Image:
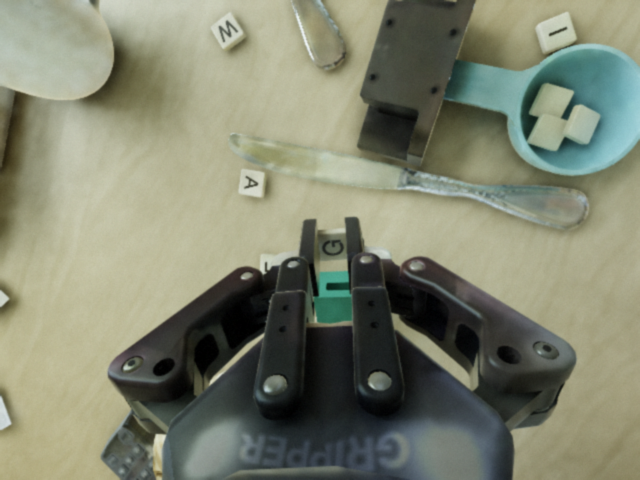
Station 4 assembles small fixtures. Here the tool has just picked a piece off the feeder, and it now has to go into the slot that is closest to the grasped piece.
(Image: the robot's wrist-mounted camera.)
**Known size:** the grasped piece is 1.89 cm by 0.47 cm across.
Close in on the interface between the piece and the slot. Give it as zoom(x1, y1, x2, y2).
zoom(260, 190, 400, 330)
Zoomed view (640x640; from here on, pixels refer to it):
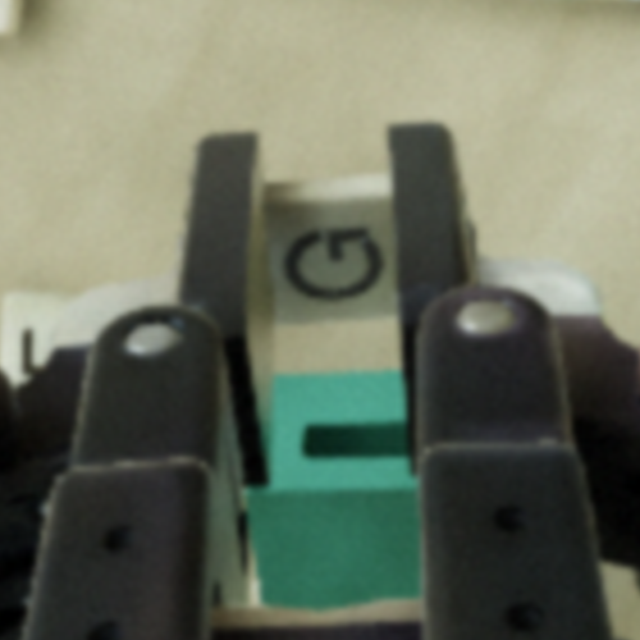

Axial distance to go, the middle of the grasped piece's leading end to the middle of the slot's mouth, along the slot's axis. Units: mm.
26.3 mm

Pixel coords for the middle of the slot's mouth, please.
(380, 439)

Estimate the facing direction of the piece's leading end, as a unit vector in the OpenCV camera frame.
[0.12, 0.80, 0.59]

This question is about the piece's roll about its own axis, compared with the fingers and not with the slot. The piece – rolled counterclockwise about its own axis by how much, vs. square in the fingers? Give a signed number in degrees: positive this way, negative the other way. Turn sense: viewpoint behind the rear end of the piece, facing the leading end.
0

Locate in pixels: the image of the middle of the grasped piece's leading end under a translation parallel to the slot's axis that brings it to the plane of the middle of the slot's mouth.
(357, 473)

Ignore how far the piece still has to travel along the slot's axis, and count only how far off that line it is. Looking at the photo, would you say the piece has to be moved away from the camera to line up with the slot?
Yes

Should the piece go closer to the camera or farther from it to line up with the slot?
Farther

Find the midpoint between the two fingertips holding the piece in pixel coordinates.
(328, 199)

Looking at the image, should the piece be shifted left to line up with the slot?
No

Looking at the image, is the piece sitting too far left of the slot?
Yes

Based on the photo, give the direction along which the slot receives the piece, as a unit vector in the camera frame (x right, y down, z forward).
[0.11, 0.83, 0.54]

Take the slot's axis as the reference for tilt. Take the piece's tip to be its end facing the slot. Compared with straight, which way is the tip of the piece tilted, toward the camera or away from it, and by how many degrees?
Away from the camera, 4°

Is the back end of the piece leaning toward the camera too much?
Yes

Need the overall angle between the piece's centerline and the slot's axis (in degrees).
4
